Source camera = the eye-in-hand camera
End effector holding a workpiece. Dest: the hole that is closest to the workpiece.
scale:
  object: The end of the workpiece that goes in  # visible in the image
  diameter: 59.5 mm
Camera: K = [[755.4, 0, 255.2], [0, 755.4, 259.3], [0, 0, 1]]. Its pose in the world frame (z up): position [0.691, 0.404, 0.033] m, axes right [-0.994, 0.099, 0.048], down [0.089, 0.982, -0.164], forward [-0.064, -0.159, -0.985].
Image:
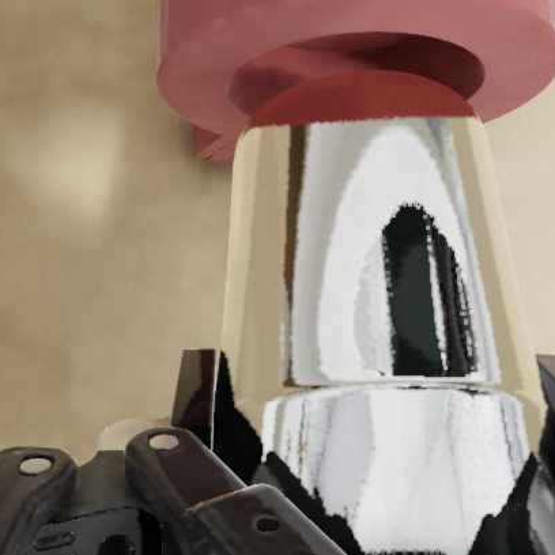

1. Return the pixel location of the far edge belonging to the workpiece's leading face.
(359, 193)
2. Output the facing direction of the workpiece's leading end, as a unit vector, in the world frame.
[-0.10, -0.96, -0.26]
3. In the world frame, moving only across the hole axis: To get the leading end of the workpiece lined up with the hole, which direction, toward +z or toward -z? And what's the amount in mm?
0.4 mm +z
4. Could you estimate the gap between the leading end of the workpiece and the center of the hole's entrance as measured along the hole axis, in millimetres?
11.8
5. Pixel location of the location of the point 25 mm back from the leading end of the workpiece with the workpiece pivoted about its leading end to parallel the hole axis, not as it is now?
(360, 241)
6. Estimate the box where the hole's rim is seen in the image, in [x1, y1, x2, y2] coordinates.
[227, 31, 485, 131]
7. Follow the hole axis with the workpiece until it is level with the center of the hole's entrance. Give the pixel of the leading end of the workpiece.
(354, 90)
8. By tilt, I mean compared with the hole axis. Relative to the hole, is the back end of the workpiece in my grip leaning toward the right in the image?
Yes
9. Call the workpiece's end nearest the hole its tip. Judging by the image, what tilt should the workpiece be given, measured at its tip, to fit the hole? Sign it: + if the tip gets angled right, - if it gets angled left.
2°
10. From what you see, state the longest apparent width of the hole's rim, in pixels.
258
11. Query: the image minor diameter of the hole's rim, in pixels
98
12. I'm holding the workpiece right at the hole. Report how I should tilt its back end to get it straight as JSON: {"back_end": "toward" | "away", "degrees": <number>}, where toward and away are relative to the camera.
{"back_end": "away", "degrees": 15}
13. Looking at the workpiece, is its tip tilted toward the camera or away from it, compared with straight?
away
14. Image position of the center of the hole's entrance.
(353, 89)
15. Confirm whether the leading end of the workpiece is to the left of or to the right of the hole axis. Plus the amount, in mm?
0.3 mm right
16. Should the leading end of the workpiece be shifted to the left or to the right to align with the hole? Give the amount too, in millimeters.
0.3 mm left
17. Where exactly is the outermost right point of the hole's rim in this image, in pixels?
(483, 81)
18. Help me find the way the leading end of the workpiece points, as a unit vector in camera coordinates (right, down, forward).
[0.00, -0.91, 0.41]
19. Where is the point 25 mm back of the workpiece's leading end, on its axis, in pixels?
(363, 232)
